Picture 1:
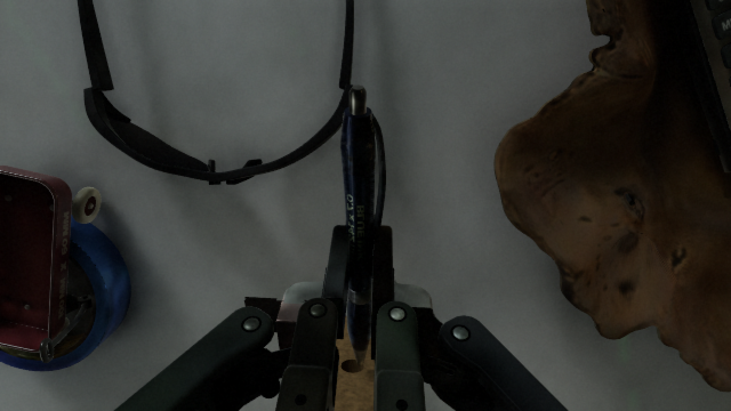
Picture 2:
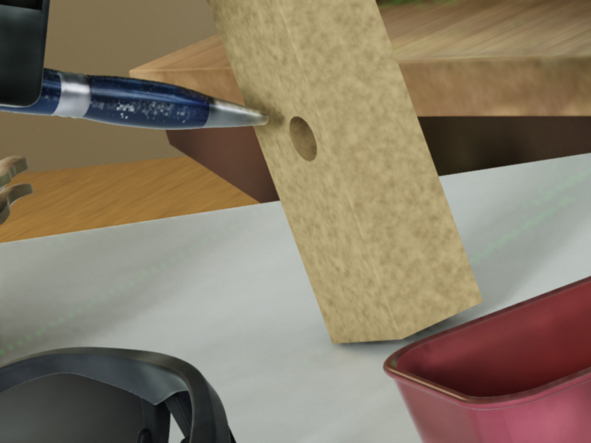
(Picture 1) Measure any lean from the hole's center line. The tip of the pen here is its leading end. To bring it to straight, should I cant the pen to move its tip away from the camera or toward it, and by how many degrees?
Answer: Tip toward the camera, 25°

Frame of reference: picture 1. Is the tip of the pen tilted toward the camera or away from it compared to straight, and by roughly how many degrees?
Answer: Away from the camera, 25°

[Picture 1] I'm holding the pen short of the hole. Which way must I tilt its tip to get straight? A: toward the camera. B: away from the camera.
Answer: A

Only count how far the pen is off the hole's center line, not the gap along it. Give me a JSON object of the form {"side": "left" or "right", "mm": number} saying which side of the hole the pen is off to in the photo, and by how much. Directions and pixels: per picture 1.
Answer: {"side": "right", "mm": 3.9}

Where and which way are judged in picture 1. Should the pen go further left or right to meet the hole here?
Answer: left

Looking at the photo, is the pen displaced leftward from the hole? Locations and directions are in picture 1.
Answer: No

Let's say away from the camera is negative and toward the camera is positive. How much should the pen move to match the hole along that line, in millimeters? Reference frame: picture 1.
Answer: -7.3 mm

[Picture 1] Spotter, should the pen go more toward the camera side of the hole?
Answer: No

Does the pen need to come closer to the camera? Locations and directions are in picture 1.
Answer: No.

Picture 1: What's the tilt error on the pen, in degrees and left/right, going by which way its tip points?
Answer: 2° right

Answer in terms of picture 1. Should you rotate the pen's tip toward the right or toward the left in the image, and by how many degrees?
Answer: Toward the left, 2°

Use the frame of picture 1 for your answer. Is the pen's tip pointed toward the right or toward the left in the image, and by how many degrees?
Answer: Toward the right, 2°
